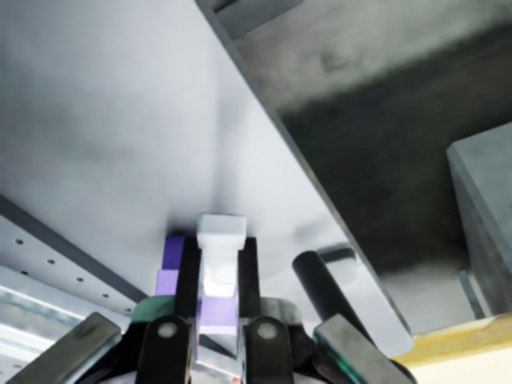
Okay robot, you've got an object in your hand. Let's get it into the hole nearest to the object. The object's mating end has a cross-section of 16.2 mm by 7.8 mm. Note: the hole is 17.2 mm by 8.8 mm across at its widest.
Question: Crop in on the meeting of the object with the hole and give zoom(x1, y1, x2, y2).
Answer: zoom(160, 220, 260, 320)
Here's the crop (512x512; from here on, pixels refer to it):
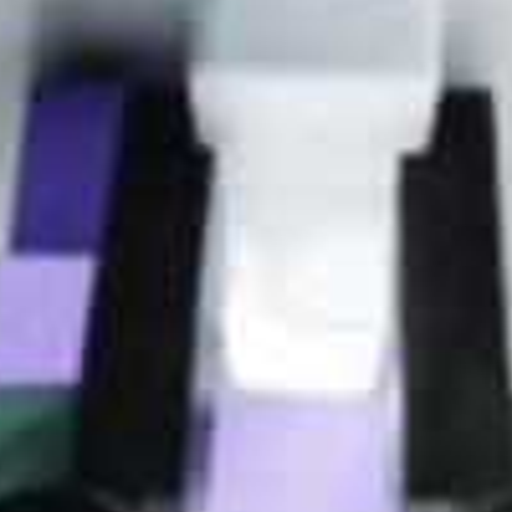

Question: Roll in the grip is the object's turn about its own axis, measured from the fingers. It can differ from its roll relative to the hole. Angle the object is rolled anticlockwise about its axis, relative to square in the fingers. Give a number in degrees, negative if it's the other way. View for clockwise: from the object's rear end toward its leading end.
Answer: -0.4

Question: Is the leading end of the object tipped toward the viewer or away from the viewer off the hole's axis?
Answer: Away

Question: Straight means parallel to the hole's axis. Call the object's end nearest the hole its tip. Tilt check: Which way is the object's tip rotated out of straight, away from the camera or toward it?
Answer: The tip is rotated 9.2° away from the camera.

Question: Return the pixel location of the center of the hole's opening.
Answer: [285, 351]

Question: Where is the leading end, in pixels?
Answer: [306, 354]

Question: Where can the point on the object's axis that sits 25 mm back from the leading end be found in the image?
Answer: [309, 314]

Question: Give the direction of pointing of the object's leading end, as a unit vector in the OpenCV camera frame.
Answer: [-0.09, 0.37, 0.92]

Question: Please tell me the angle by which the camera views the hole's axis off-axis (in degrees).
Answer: 18.4

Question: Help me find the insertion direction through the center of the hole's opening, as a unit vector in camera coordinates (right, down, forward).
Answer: [-0.11, 0.51, 0.85]

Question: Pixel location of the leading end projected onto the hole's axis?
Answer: [285, 349]

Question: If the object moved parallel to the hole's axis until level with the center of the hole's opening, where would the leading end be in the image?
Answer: [306, 356]
